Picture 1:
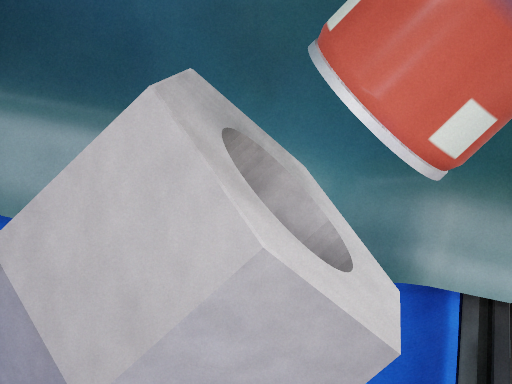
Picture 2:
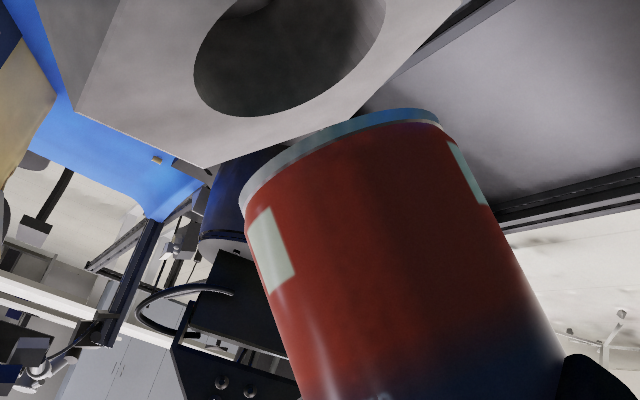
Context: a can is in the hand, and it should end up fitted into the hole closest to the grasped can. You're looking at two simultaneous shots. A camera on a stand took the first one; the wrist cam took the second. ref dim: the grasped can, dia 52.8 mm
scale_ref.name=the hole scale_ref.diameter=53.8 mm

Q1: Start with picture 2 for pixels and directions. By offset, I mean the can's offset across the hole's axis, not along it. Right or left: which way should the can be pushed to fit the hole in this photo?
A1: It should be pushed to the right.
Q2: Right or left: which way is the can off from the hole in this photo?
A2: It's off to the left.
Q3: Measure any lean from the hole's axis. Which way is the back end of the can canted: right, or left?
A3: It's canted left.
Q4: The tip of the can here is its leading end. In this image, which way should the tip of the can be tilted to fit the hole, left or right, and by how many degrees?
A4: Left, 5 degrees
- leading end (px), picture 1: [375, 111]
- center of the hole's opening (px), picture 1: [288, 198]
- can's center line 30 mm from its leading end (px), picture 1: [456, 32]
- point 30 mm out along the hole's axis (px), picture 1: [367, 127]
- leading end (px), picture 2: [340, 170]
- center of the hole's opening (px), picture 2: [293, 51]
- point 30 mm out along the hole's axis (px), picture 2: [345, 146]
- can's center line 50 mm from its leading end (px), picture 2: [430, 378]
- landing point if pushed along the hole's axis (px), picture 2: [281, 59]
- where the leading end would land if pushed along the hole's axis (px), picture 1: [282, 195]
